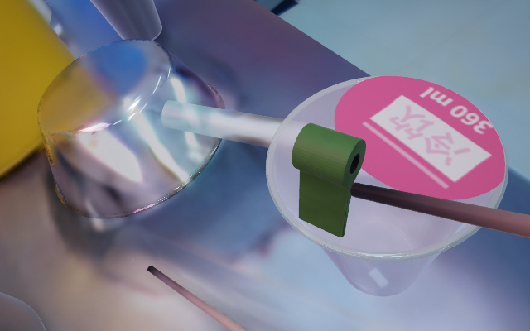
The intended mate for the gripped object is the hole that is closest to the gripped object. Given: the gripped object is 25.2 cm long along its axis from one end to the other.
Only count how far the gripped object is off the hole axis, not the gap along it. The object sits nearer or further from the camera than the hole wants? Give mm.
Nearer, 4.5 mm.

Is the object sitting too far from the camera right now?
No

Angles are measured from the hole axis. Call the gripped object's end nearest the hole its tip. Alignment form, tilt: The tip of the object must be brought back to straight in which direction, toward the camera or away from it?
The tip must be brought back 17° toward the camera.

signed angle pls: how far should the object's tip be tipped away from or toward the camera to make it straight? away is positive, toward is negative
-17°

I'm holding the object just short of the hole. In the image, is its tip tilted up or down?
Down

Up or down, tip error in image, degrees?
Down 9°
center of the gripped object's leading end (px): [354, 189]
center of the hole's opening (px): [354, 163]
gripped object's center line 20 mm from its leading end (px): [416, 202]
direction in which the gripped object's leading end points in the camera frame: [-0.68, -0.13, 0.72]
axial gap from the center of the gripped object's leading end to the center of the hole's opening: 4.3 mm
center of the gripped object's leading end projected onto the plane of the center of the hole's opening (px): [342, 185]
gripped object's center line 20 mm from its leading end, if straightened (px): [418, 214]
